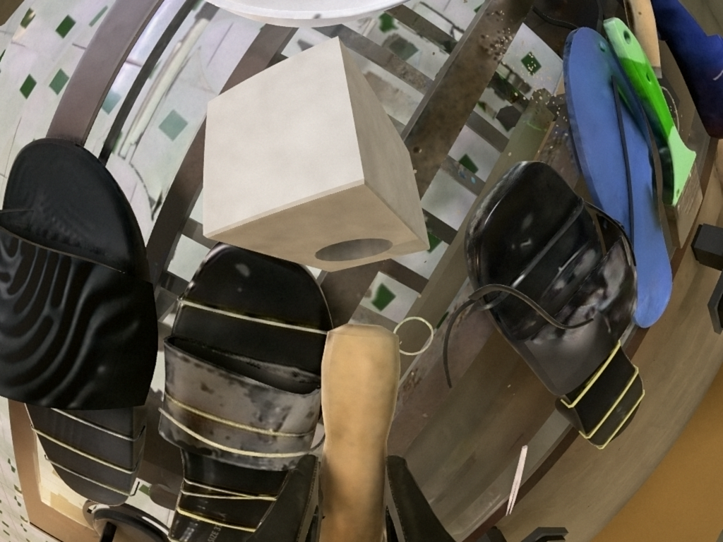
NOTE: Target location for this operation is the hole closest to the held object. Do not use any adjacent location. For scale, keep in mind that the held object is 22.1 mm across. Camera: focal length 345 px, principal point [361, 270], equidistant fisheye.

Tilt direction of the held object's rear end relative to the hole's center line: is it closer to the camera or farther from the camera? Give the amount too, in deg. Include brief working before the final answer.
If it were straight, the held object would be seen about 88° from end-on
It's seen about 93° from end-on
Its rear end leans 93 - 88 = 5° farther from the camera, so its leading end points closer to the camera
Answer: 5 degrees farther

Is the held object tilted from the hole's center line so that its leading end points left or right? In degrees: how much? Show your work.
Leading end at [363, 324]
50 mm back along its center line: [353, 484]
If it were straight, that would be at [389, 488]
The difference has a component of 35.8 px left
At about 3.35 px/mm, that's 35.8 / 3.35 = 10.7 mm
Its rear end leans asin(10.7 / 50) = 12° that way, so its leading end points right
Answer: 12 degrees right

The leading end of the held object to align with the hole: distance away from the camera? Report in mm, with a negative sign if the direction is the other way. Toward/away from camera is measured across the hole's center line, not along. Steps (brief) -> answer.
Leading end at [363, 324], hole at [353, 250]
Gap along the axis ≈ 22.6 mm
Pushed straight in, it lands at [352, 247]
Its miss has a component of 3.3 px closer to the camera
Scale that way ≈ 0.85 px/mm
Offset = 3.3 / 0.85 = 3.9 mm
Answer: 3.9

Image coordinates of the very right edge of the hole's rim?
[393, 245]

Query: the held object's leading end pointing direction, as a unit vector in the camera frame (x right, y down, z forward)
[0.06, -0.99, 0.10]

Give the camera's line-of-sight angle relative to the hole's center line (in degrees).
76

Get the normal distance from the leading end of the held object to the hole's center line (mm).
3.9
